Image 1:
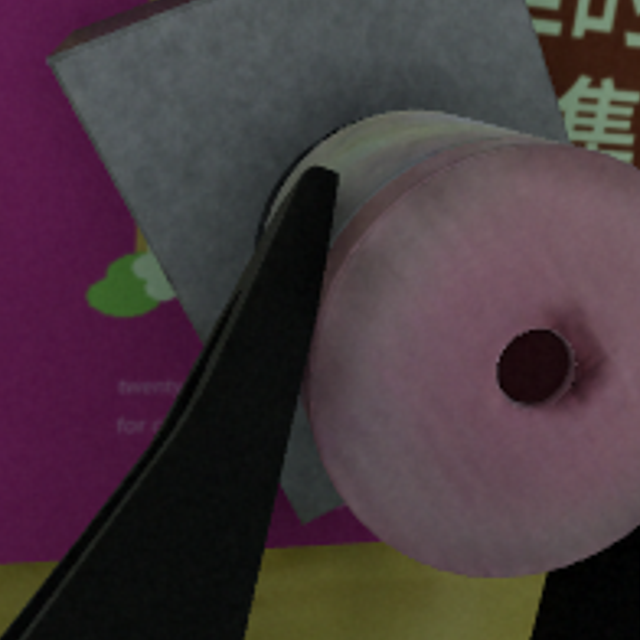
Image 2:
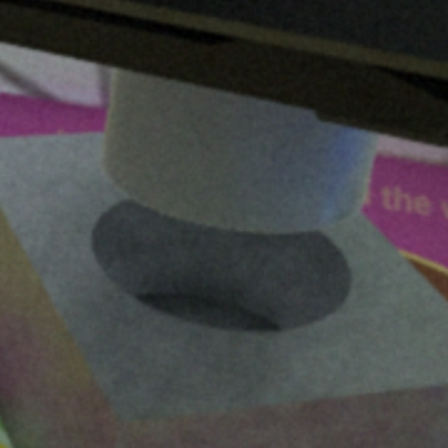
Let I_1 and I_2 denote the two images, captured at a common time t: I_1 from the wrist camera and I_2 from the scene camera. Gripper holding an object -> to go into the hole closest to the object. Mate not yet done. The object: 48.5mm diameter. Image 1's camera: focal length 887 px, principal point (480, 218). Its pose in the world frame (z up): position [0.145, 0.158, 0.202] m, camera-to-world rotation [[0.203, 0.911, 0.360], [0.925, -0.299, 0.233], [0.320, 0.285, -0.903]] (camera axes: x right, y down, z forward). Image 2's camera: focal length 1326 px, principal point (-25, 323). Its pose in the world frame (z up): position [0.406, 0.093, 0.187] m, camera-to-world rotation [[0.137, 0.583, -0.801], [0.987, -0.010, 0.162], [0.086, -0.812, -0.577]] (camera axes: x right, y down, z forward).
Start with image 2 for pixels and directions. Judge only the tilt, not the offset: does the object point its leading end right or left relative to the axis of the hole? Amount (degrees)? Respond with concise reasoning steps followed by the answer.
Leading end at (230, 182)
10 mm back along its center line: (239, 130)
If it were straight, that would be at (241, 133)
The difference has a component of 2.2 px left
At about 5.59 px/mm, that's 2.2 / 5.59 = 0.4 mm
Its rear end leans asin(0.4 / 10) = 2° that way, so its leading end points right
So: right, 2°
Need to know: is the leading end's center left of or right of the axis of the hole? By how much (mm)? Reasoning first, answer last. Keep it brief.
Leading end at (230, 182), hole at (220, 254)
Gap along the axis ≈ 13.9 mm
Pushed straight in, it lands at (215, 245)
Its miss has a component of 6.6 px left
Scale that way ≈ 5.33 px/mm
Offset = 6.6 / 5.33 = 1.2 mm
So: left, 1.2 mm
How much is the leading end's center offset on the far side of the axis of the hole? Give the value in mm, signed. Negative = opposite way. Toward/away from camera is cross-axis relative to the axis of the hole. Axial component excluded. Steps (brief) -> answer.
Image 2: leading end at (230, 182), hole at (220, 254)
Image 1: leading end at (412, 260), hole at (397, 251)
Let g be the gap along the axis, d the offset away from image 2's camera, and s the offset to the right in image 2
s ≈ -1.2 mm
In image 2 it looks 13.5 mm out along the axis: 0.86 g + 0.51 d = 13.5
In image 1 it looks 2.7 mm out along the axis: 0.4 g - 0.67 d + 0.63 s = 2.7
Solving: g = 13.9 mm, d = 3.1 mm
So: +3.1
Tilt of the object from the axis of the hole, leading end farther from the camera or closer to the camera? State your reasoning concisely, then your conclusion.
Leading end at (230, 182)
10 mm back along its center line: (239, 130)
If it were straight, that would be at (241, 133)
The difference has a component of 3.0 px farther from the camera
At about 2.41 px/mm, that's 3.0 / 2.41 = 1.2 mm
Its rear end leans asin(1.2 / 10) = 7° that way, so its leading end points closer to the camera
So: closer
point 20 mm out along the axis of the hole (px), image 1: (427, 291)
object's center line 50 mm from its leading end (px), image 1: (519, 354)
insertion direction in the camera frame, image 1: [-0.32, -0.29, 0.90]
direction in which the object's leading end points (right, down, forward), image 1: [-0.30, -0.16, 0.94]
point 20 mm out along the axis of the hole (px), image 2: (241, 161)
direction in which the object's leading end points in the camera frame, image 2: [-0.08, 0.88, 0.47]
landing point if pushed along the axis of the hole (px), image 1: (393, 234)
